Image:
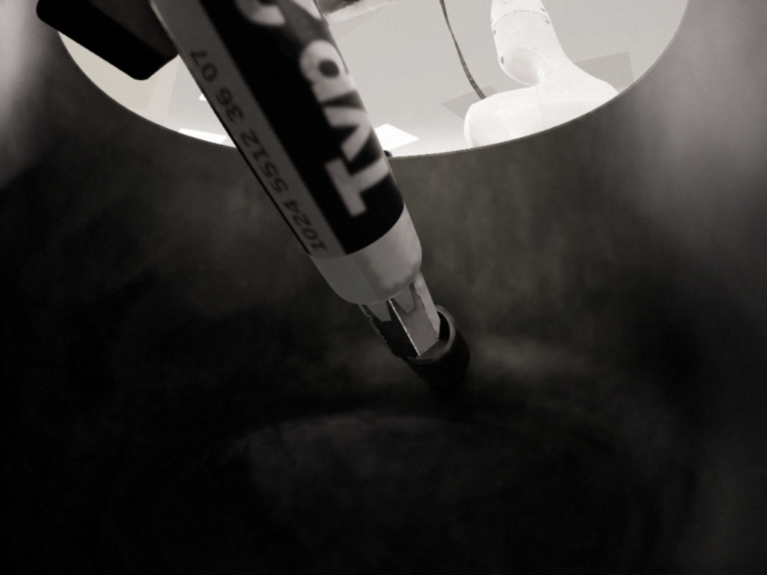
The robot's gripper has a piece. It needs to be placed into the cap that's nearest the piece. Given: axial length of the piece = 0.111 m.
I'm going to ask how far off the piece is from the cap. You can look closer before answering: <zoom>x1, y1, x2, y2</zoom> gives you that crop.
<zoom>220, 190, 480, 450</zoom>
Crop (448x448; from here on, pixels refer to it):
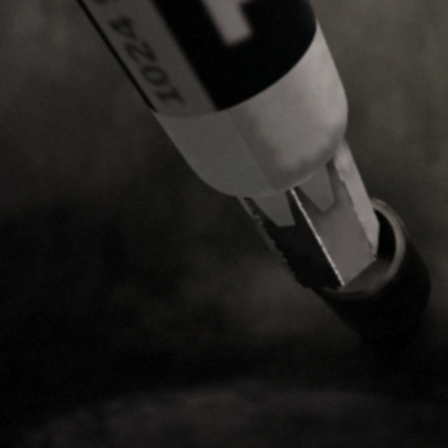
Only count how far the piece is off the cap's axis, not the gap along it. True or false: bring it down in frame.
False
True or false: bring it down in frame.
False
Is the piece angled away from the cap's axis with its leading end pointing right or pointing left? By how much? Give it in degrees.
right, 2°
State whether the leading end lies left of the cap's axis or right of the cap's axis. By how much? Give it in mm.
left, 0.3 mm
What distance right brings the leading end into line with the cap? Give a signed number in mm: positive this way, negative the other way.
0.3
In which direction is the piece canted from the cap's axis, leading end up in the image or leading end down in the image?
down
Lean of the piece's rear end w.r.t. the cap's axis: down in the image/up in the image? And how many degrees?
up, 16°
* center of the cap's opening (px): (350, 246)
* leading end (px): (329, 244)
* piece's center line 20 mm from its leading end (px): (269, 131)
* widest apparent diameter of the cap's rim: 93 px
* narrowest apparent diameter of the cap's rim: 85 px
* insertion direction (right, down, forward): [0.33, 0.43, 0.84]
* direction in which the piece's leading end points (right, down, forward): [0.36, 0.65, 0.67]
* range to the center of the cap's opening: 8.2 cm
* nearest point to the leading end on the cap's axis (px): (331, 221)
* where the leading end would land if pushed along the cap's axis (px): (348, 267)
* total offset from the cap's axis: 3.1 mm
